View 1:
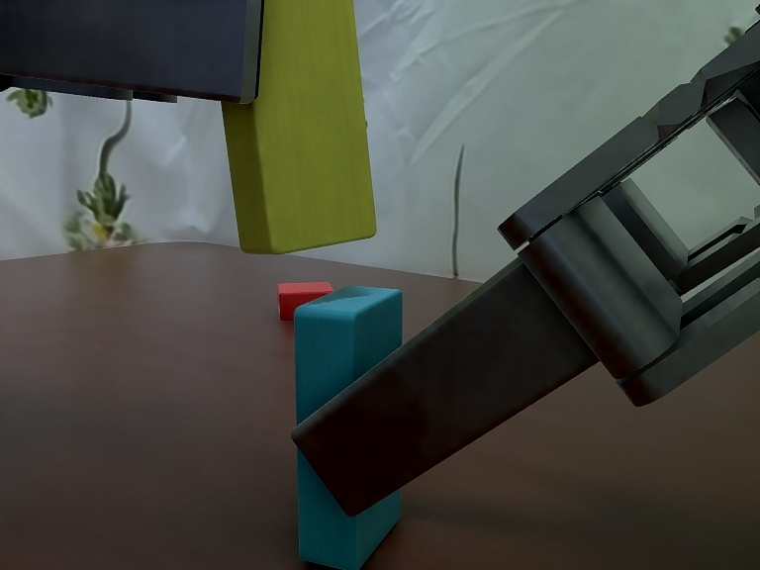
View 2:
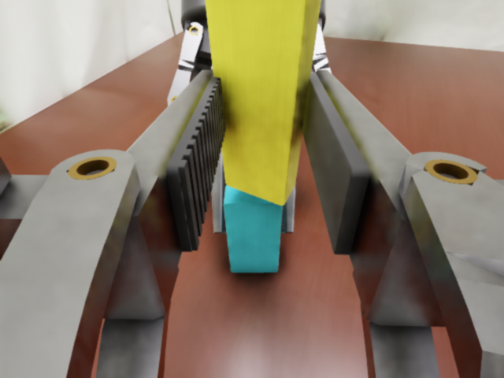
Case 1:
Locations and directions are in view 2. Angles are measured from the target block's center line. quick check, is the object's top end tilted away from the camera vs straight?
no
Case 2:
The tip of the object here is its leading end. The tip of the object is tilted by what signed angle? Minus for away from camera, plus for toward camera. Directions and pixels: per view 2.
-6°
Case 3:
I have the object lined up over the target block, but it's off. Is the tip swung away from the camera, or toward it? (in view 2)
Away from the camera.
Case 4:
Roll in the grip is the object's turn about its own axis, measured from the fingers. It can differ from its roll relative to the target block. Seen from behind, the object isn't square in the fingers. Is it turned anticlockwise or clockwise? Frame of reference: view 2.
clockwise
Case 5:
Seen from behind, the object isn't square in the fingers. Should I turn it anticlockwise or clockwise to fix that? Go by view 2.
anticlockwise
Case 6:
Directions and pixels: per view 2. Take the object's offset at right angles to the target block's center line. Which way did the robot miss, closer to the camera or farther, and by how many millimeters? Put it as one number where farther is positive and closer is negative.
-8 mm
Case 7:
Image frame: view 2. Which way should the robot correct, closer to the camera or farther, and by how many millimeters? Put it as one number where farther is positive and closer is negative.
+8 mm
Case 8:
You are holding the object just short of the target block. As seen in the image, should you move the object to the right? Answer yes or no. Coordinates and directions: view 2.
No
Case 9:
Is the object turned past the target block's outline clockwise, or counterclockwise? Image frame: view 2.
clockwise
